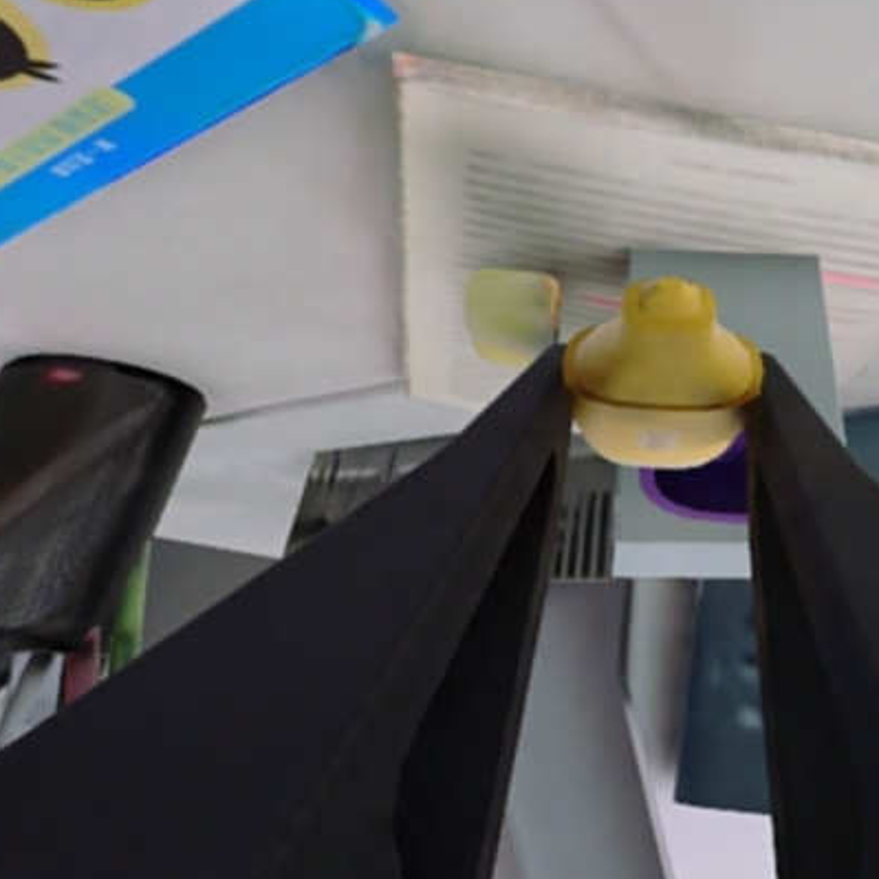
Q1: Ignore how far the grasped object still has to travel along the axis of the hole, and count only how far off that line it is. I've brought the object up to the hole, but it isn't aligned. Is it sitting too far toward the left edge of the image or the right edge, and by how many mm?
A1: The left edge, 16 mm
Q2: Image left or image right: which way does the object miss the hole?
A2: Image left
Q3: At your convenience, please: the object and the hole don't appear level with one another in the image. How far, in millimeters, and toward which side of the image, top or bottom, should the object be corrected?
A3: Toward the bottom, 4 mm
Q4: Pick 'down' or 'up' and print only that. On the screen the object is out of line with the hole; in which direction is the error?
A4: up
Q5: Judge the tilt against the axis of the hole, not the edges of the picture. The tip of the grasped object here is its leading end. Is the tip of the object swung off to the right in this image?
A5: Yes.
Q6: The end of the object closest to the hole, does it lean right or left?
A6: It leans right.
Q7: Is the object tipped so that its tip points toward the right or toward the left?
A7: Its tip points toward the right.
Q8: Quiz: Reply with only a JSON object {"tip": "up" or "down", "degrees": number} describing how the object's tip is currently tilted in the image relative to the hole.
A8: {"tip": "up", "degrees": 8}
